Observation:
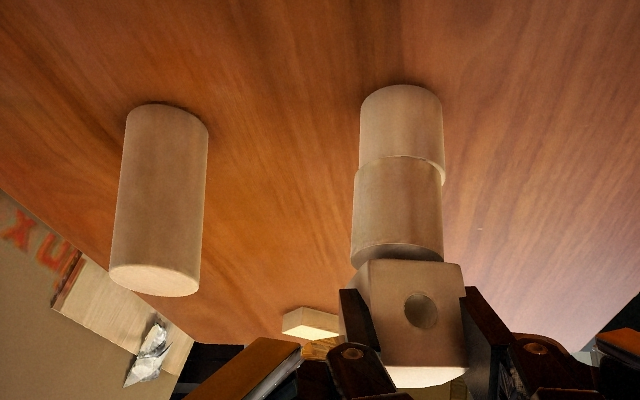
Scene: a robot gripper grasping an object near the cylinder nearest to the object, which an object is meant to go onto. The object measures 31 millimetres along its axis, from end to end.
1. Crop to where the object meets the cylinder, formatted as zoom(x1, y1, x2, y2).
zoom(260, 180, 480, 400)
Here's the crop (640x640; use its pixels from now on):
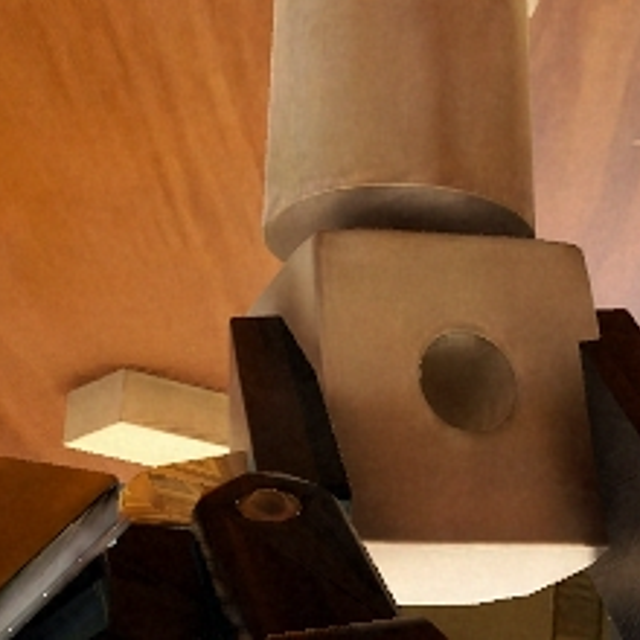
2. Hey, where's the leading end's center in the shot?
(400, 283)
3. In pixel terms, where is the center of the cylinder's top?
(397, 242)
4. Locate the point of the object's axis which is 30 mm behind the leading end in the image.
(429, 574)
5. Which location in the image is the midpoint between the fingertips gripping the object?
(422, 398)
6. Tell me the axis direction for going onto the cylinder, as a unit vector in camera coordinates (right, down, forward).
[0.06, -0.88, 0.48]
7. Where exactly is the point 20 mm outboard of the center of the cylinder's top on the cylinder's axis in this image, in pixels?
(398, 429)
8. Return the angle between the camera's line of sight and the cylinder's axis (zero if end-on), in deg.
67°
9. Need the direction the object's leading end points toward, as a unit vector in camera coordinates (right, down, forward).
[-0.03, -0.88, 0.48]
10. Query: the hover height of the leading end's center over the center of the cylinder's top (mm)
3.4 mm
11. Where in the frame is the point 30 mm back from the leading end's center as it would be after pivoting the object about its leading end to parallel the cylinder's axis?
(401, 573)
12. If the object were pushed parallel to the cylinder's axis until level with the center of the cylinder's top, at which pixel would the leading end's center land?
(400, 253)
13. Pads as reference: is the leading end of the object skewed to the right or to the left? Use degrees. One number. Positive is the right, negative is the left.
0
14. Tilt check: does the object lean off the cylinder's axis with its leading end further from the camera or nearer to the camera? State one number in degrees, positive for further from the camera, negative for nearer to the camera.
-1
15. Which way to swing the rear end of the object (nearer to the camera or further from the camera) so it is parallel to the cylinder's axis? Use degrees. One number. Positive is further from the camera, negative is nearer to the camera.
-1
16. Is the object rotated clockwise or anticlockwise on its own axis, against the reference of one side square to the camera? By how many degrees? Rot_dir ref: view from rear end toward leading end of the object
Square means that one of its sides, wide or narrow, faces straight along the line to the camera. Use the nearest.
clockwise, 22°
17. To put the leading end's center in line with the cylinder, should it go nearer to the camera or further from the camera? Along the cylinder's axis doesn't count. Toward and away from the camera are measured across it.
nearer
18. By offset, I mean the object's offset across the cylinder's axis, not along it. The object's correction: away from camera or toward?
Toward the camera.
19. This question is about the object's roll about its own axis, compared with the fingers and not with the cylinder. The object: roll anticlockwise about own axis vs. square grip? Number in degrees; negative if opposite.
-12
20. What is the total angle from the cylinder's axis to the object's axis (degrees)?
5°
